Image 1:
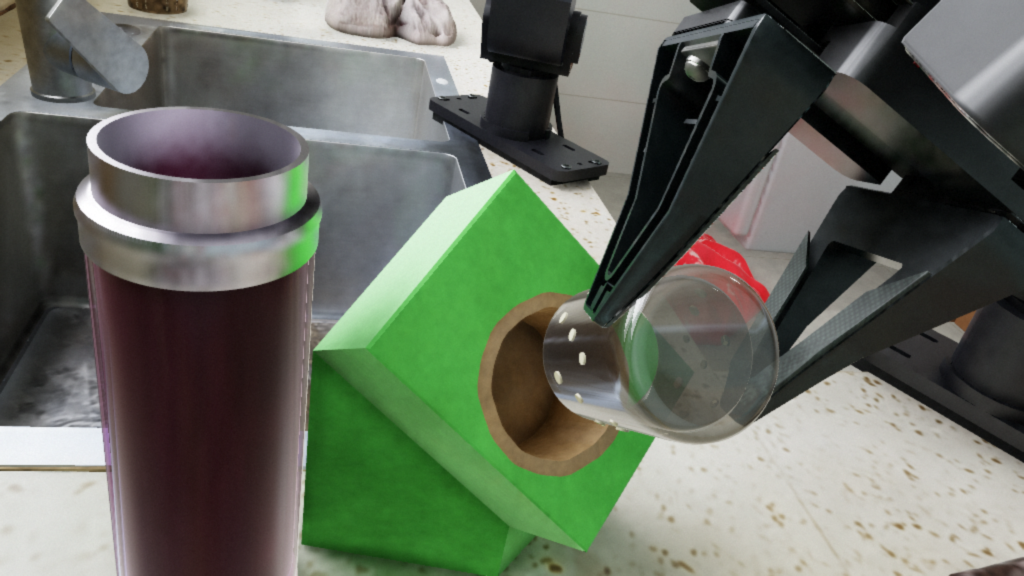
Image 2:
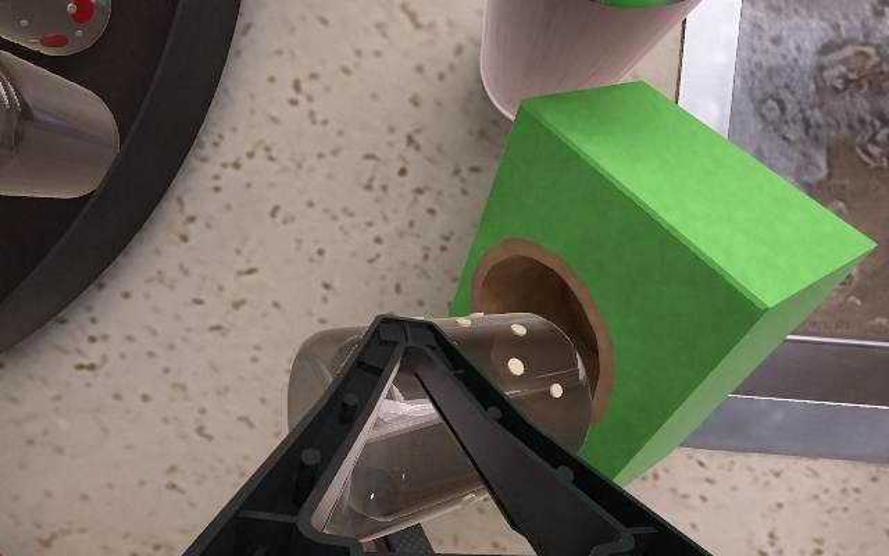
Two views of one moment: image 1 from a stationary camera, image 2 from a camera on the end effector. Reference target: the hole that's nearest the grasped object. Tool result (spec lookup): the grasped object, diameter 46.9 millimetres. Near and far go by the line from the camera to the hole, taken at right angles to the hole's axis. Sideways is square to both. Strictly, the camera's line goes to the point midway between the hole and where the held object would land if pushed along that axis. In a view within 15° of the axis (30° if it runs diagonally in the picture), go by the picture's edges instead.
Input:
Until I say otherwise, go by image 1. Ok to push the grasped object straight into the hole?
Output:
Not yet. Tilt the grasped object's rear end 13° farther from the camera, pivoting on its leading end. Shift the grasped object 0.0097 m down in the image and 0.0102 m closer to the camera. Then guide it straight in.
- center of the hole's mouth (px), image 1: (558, 383)
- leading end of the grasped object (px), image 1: (602, 354)
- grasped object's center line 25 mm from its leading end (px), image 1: (638, 353)
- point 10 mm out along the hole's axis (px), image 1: (575, 384)
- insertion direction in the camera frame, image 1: [-0.52, 0.08, 0.85]
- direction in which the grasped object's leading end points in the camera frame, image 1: [-0.32, 0.08, 0.94]
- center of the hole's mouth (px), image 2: (532, 337)
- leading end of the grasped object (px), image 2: (534, 390)
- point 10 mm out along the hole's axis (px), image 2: (507, 348)
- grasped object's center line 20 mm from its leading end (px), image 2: (476, 402)
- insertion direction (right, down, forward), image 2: [0.81, -0.27, 0.53]
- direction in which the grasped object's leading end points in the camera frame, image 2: [0.83, -0.06, 0.55]
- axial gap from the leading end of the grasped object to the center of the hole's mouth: 0.0105 m
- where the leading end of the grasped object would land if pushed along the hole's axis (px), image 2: (561, 376)
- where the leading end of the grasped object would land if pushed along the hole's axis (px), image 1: (583, 354)
